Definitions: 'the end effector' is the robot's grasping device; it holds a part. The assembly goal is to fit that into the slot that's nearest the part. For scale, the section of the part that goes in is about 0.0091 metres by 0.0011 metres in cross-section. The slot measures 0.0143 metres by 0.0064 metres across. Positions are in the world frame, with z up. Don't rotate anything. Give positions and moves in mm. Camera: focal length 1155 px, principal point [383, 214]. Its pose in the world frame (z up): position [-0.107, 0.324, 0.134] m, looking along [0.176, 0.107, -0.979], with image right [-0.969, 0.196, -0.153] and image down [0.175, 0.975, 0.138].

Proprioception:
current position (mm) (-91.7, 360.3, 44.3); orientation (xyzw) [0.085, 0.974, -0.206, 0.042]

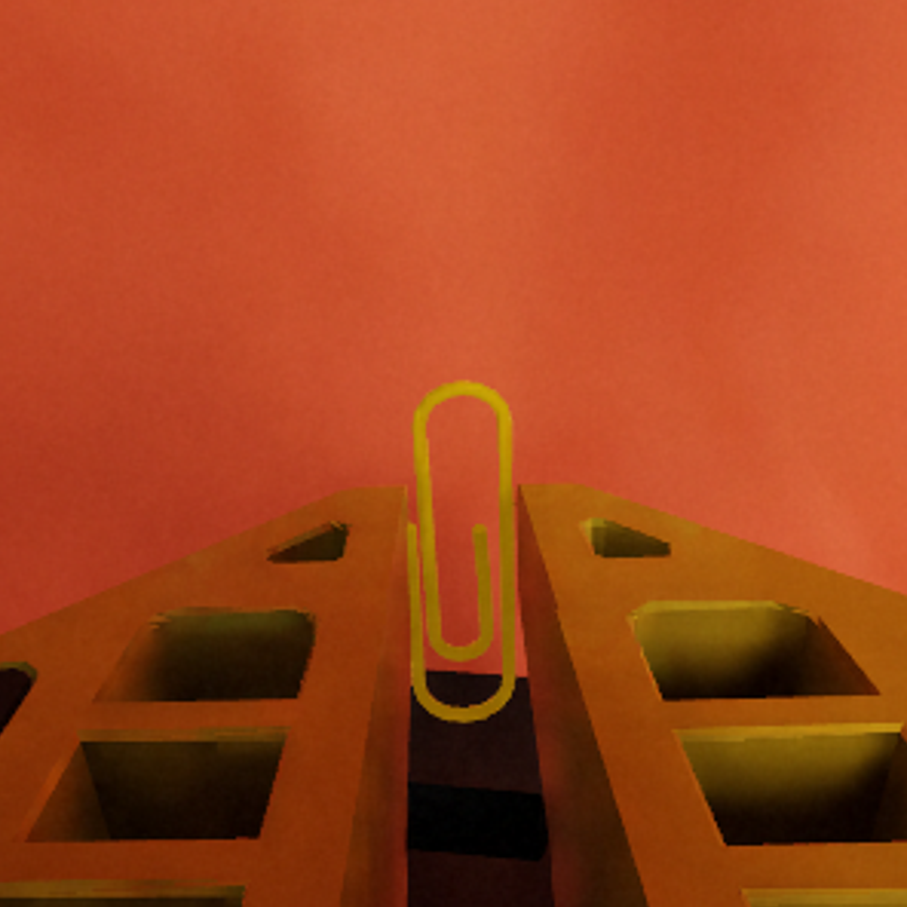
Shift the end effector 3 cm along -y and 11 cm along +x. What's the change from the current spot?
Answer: (110.0, -30.0, 0.0)
